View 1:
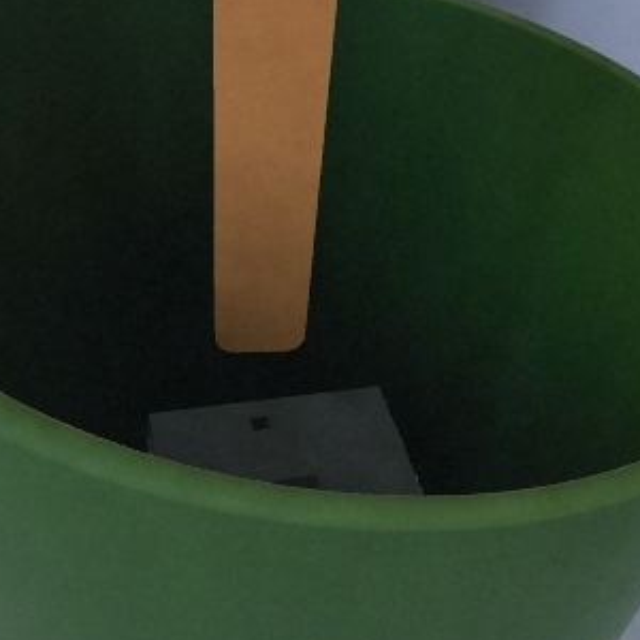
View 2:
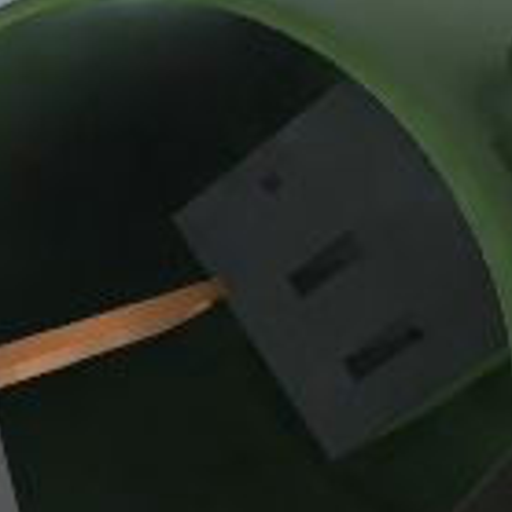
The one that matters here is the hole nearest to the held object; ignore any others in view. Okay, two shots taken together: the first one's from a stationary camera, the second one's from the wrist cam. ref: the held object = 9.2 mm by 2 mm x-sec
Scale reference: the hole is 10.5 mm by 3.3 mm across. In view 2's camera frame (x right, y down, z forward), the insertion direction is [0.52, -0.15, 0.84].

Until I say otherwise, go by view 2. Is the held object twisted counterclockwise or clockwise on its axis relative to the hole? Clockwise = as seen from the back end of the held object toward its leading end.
clockwise
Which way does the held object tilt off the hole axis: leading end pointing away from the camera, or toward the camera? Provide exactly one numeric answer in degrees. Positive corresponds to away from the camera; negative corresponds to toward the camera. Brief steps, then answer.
Leading end at (198, 302)
30 mm back along its center line: (47, 352)
If it were straight, that would be at (49, 348)
The difference has a component of 3.8 px away from the camera
At about 8.63 px/mm, that's 3.8 / 8.63 = 0.4 mm
Its back end leans asin(0.4 / 30) = 1° that way, so its leading end points toward the camera
So: -1
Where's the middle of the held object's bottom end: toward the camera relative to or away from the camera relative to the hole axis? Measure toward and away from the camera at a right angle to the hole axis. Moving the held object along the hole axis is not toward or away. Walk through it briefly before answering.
View 2: leading end at (198, 302), hole at (325, 264)
View 1: leading end at (259, 345), hole at (279, 490)
Let g be the gap along the axis, d the offset away from view 2's camera, and s the offset downward in view 2
s ≈ -0.2 mm
In view 2 it looks 14.3 mm out along the axis: 0.44 g + 0.9 d = 14.3
In view 1 it looks 15.6 mm out along the axis: 0.61 g + 0.01 d - 0.79 s = 15.6
Solving: g = 25.3 mm, d = 3.5 mm
So: away
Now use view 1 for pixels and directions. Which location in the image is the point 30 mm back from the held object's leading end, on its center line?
(271, 92)
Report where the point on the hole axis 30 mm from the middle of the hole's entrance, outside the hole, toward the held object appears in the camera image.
(297, 317)
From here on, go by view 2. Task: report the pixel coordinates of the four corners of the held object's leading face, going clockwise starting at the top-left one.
(163, 311), (225, 275), (234, 291), (172, 327)
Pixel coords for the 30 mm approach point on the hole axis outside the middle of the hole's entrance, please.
(206, 301)
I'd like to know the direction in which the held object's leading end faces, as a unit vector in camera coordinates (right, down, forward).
[0.53, -0.17, 0.83]
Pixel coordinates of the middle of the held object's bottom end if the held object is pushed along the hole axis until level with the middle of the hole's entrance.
(298, 271)
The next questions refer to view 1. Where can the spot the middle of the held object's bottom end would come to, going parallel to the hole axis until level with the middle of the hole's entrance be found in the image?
(249, 487)
